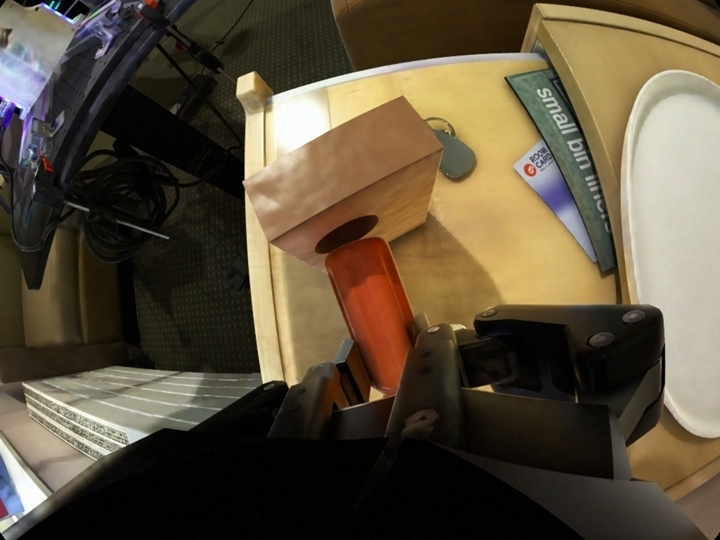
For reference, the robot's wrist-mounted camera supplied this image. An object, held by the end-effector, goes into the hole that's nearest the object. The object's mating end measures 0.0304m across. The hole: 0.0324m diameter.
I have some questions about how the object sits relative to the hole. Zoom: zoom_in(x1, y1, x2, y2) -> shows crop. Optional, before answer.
zoom_in(230, 170, 490, 430)
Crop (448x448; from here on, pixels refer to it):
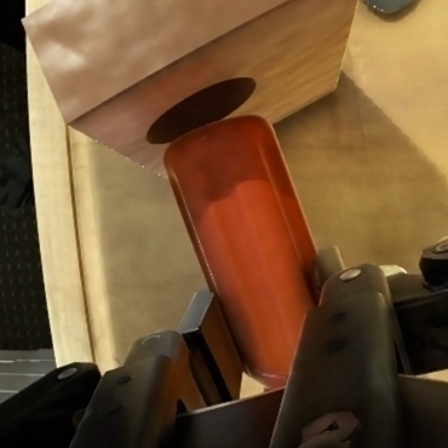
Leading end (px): (212, 130)
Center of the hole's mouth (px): (201, 112)
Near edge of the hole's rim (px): (192, 94)
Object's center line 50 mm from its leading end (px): (275, 308)
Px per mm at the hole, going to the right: 3.8
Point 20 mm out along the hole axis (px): (238, 179)
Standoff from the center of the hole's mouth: 5 mm
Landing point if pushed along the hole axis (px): (203, 115)
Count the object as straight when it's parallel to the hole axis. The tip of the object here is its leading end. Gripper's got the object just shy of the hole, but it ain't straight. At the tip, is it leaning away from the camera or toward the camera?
Toward
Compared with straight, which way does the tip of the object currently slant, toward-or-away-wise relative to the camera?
Toward the camera
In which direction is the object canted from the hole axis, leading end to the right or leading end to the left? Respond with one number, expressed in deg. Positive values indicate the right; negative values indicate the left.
8.8
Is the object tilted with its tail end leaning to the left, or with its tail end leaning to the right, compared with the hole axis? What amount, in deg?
Left, 8.8 degrees
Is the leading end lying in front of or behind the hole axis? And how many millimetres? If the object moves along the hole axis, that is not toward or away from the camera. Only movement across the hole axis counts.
Behind, 3 mm
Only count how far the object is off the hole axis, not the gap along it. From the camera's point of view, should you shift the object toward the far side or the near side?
The near side
